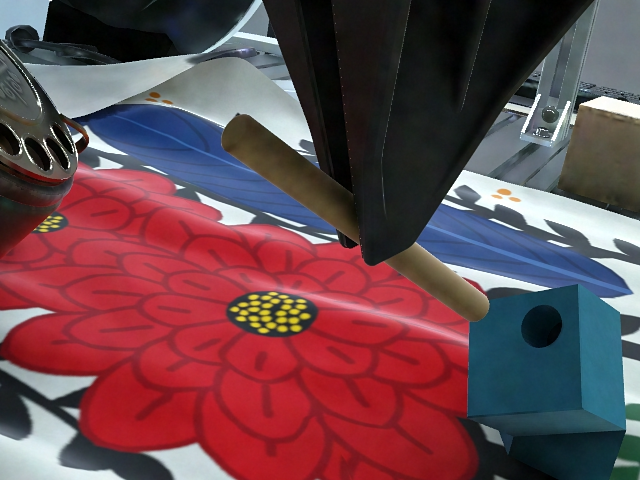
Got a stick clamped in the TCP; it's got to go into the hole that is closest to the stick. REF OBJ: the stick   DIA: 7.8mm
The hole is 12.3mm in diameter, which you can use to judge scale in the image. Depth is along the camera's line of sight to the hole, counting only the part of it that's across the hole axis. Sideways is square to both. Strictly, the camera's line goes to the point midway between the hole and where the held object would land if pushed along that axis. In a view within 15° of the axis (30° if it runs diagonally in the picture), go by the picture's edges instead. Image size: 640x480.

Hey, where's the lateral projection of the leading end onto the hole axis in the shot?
(485, 293)
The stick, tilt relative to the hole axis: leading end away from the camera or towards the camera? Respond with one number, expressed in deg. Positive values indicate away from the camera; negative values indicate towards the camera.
0.7
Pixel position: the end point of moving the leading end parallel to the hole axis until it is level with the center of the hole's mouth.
(532, 339)
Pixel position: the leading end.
(476, 308)
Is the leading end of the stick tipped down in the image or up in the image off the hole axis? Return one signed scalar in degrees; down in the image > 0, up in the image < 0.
4.2
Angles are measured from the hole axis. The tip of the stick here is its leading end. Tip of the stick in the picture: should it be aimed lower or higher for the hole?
higher
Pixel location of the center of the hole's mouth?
(541, 326)
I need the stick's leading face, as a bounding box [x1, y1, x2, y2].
[463, 293, 490, 322]
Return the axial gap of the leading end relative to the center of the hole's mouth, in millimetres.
28.7 mm
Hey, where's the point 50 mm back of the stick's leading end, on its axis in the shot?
(360, 223)
